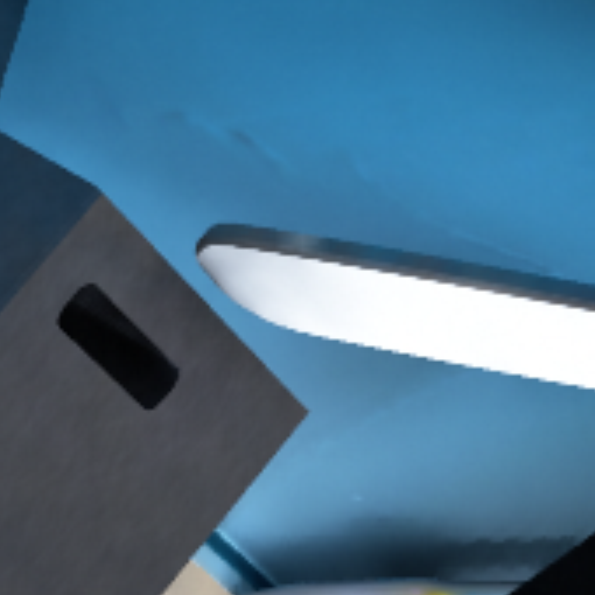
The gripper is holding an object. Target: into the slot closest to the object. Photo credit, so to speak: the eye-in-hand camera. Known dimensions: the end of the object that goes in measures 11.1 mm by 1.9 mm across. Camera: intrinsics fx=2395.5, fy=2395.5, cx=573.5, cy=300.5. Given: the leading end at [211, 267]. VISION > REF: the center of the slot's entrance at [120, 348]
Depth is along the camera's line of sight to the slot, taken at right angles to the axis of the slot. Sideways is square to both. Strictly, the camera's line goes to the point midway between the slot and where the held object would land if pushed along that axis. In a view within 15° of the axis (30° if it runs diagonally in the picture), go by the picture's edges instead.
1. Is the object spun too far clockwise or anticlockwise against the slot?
clockwise
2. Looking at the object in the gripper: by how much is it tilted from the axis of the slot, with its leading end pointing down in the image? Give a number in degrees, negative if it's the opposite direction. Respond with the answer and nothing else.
13.9
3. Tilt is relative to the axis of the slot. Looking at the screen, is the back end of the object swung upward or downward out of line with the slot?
upward
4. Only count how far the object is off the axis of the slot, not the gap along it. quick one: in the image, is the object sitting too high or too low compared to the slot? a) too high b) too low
a
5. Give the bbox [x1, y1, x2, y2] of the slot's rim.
[57, 284, 179, 409]
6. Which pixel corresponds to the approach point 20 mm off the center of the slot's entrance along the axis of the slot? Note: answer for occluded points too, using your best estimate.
[296, 460]
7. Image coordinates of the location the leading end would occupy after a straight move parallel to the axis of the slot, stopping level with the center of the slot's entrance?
[181, 250]
